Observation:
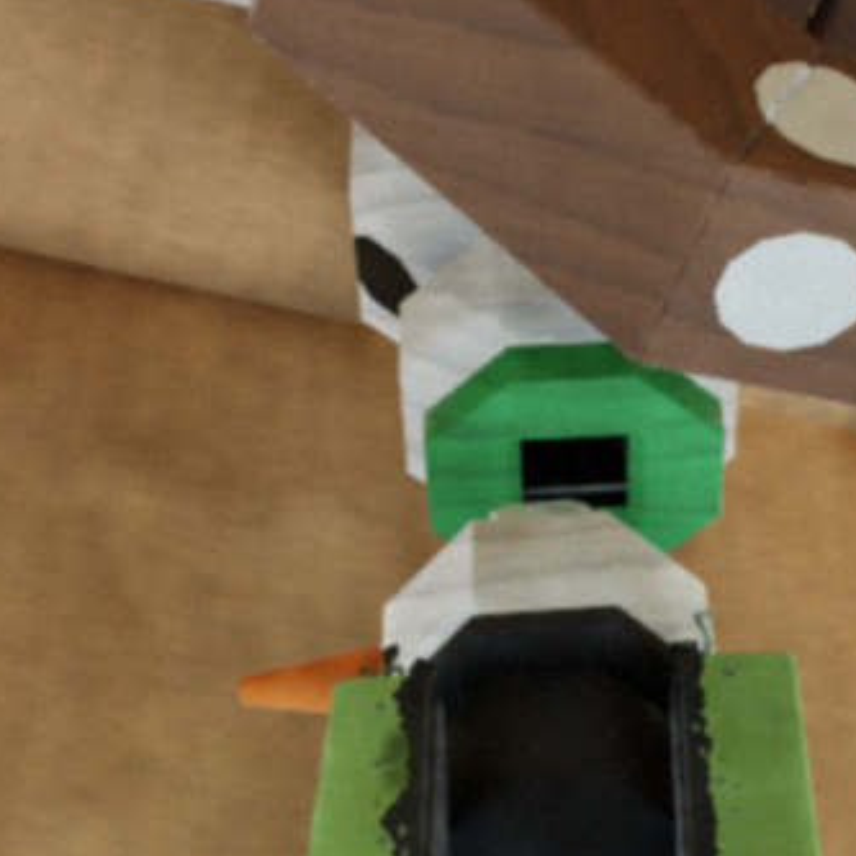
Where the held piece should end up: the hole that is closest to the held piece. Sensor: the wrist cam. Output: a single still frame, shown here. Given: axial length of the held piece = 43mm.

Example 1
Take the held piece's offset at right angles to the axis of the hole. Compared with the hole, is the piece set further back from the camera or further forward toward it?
Further forward
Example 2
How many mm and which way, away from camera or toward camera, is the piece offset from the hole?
0.7 mm toward the camera.
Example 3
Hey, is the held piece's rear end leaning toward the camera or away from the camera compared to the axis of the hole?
Toward
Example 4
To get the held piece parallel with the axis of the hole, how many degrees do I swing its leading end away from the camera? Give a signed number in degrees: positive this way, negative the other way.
-16
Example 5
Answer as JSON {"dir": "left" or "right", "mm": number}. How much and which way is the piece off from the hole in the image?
{"dir": "left", "mm": 3.1}
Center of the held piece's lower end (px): [541, 529]
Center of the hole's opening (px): [575, 484]
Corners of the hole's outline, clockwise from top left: [512, 445], [637, 439], [636, 522], [516, 528]
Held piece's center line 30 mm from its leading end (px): [554, 756]
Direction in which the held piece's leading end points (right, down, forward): [-0.07, -0.44, 0.90]
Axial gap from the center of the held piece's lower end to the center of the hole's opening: 5.4 mm
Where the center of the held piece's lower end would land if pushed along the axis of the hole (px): [538, 481]
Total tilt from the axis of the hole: 16°
